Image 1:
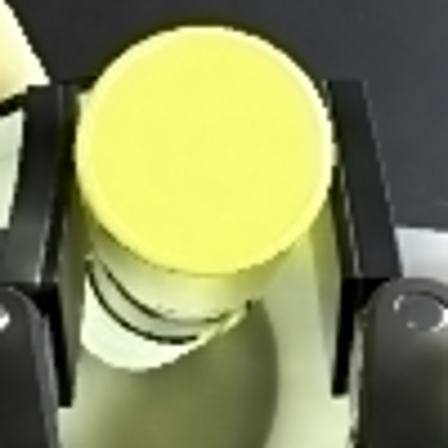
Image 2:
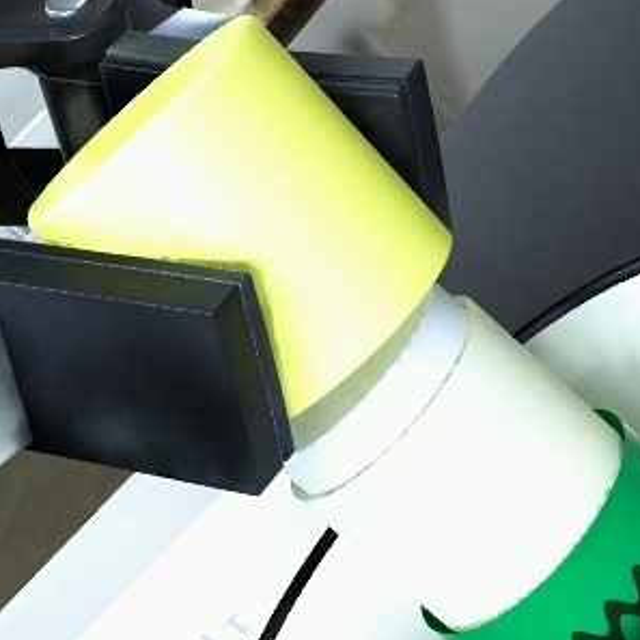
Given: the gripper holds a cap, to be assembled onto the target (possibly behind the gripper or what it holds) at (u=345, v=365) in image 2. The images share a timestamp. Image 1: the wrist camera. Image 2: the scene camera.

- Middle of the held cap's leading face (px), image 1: (195, 204)
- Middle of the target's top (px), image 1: (195, 227)
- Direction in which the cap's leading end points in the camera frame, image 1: [-0.04, 0.23, 0.97]
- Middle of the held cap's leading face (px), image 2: (337, 333)
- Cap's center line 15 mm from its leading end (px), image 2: (237, 224)
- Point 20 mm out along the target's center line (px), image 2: (198, 238)
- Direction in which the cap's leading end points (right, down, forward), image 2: [0.66, 0.72, 0.22]
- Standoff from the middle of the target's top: 3 mm
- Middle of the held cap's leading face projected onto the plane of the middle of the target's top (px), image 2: (361, 354)
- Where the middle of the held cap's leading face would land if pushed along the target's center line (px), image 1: (192, 208)

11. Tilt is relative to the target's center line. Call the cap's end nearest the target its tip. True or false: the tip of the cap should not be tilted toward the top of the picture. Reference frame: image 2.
False

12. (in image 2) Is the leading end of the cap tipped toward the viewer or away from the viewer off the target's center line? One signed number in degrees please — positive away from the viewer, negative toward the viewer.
-1

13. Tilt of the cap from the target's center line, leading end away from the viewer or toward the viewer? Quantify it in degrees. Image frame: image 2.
1° toward

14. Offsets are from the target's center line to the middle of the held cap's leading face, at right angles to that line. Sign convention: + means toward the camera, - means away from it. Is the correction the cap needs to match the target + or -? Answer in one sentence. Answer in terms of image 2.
The correction is -.

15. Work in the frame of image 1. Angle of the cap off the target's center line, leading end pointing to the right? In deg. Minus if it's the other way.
5

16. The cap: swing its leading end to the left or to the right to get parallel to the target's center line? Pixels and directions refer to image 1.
Left
